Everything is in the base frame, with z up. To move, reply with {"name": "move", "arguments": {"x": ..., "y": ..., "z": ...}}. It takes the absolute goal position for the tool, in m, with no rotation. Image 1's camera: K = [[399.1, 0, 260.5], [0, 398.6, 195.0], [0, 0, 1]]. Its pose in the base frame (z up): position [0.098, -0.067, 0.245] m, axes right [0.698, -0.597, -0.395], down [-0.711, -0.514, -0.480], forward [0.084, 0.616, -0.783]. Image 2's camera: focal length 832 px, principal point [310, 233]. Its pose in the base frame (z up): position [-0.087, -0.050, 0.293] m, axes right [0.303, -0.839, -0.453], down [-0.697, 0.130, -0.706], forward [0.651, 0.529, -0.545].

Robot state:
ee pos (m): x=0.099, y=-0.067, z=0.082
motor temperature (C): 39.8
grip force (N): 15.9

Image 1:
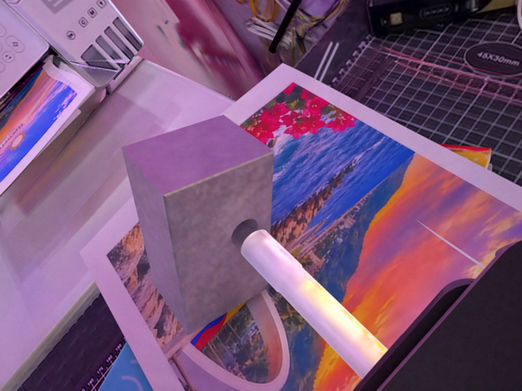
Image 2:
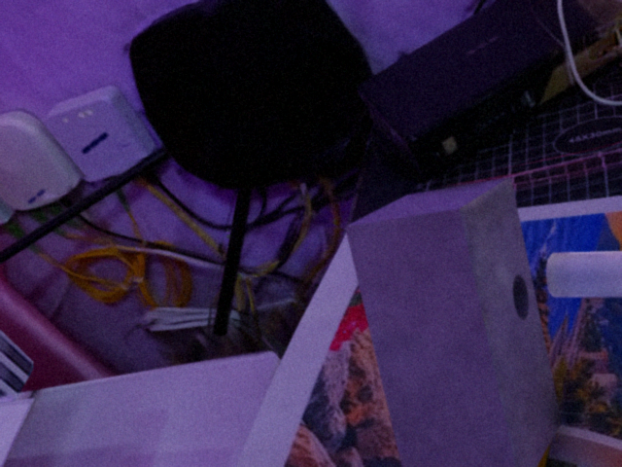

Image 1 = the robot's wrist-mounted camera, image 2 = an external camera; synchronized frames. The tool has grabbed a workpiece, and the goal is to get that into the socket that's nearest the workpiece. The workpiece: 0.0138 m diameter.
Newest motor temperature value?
39.8 C
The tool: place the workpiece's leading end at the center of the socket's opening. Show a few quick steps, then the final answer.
Now at x=0.099, y=-0.067, z=0.082
Move by x=0.000, y=0.012, z=-0.009
x: 0.099 + 0.000 = 0.099
y: -0.067 + 0.012 = -0.055
z: 0.082 - 0.009 = 0.073
Answer: {"name": "move", "arguments": {"x": 0.099, "y": -0.055, "z": 0.073}}
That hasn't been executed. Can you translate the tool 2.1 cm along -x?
{"name": "move", "arguments": {"x": 0.078, "y": -0.067, "z": 0.082}}
